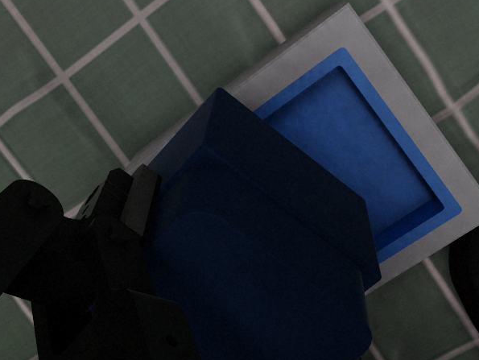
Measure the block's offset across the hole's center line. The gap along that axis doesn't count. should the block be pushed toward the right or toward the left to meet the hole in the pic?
toward the right
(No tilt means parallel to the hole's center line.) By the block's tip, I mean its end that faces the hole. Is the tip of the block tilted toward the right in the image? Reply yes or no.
yes
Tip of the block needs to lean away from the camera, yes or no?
Yes
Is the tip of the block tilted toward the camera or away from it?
toward
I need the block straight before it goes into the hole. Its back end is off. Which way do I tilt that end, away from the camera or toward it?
Toward the camera.
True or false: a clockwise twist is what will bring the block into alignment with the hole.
True
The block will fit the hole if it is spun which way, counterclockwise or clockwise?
clockwise
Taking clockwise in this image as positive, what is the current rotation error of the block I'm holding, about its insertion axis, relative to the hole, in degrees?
-12°
